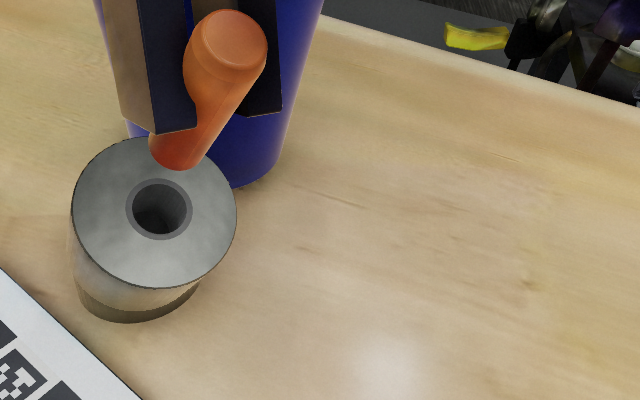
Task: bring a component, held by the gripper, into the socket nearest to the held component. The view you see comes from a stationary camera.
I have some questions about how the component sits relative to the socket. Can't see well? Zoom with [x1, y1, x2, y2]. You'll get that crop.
[10, 0, 280, 270]
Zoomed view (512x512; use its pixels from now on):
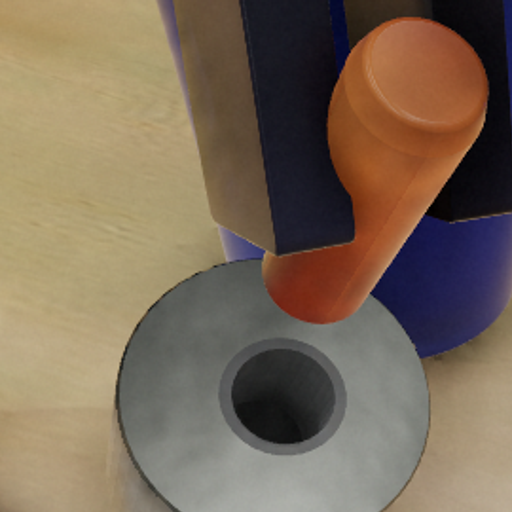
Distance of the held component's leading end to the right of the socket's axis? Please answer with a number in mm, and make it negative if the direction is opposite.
-3.6
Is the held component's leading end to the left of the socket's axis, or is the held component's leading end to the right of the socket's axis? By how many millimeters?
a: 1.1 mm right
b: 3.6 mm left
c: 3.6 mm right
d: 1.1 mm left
b
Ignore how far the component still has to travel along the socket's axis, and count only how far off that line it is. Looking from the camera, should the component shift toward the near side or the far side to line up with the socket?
Near side
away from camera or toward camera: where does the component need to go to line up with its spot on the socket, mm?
toward camera, 3.3 mm
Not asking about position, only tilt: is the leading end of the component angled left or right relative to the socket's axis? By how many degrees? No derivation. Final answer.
Left, 1°
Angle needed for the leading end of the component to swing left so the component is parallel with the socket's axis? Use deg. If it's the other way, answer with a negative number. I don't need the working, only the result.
-1
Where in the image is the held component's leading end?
(315,277)
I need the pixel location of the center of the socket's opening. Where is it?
(284,395)
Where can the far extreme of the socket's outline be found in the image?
(306,354)
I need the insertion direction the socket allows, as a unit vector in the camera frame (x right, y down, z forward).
[-0.43, 0.32, 0.84]
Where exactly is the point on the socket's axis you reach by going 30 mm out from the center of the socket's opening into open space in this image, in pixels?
(331,315)
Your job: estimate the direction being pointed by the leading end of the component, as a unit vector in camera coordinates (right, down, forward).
[-0.44, 0.31, 0.84]
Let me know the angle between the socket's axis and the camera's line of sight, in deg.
21°
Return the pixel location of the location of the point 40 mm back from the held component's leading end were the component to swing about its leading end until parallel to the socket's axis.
(415,79)
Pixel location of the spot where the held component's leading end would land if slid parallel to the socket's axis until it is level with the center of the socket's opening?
(270,364)
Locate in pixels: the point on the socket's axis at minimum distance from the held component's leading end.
(331,314)
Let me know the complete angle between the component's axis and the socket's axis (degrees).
1°
